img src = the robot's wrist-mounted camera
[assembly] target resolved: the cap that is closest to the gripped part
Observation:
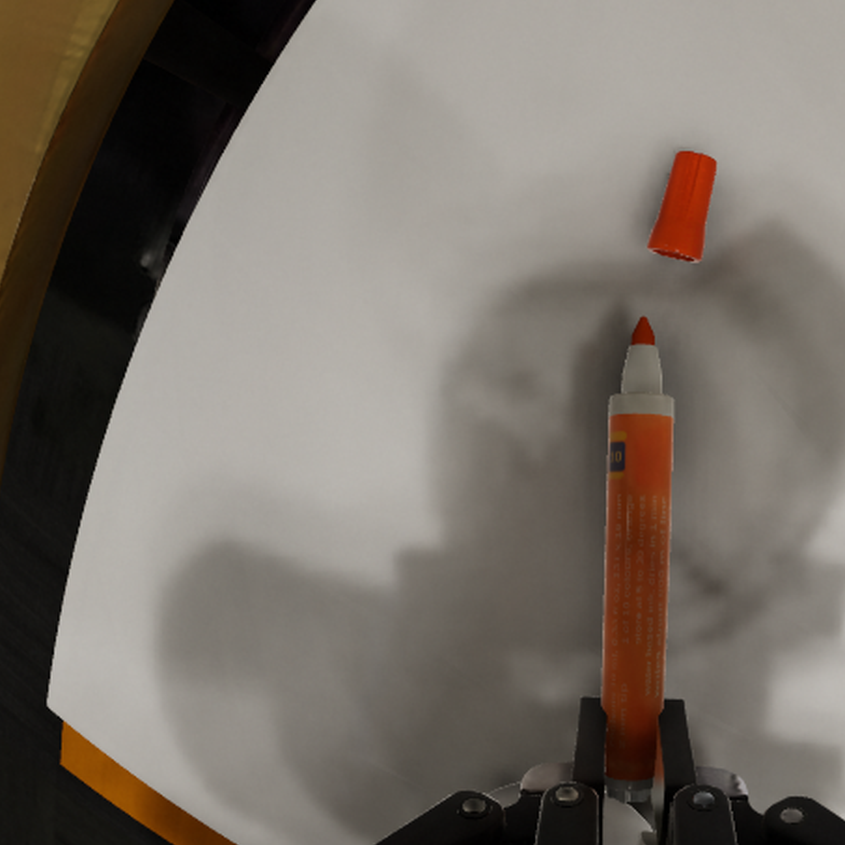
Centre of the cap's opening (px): [673, 255]
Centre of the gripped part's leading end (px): [643, 315]

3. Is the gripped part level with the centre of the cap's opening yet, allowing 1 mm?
No
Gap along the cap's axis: 17.6 mm
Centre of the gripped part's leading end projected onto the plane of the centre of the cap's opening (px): [659, 250]

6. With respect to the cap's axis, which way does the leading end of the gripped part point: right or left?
Left

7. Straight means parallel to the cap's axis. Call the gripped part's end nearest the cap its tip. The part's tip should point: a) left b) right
b

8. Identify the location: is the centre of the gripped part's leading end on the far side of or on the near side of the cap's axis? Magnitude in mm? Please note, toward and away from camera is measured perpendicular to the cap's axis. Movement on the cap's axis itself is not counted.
Unclear from this view: probably between 13.0 mm to the near side and 4.0 mm to the far side. A closer look or another angle would help.

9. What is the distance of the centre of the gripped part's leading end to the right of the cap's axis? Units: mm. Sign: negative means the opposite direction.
-4.0

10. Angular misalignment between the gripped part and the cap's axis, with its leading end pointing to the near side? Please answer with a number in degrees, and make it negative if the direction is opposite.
-15
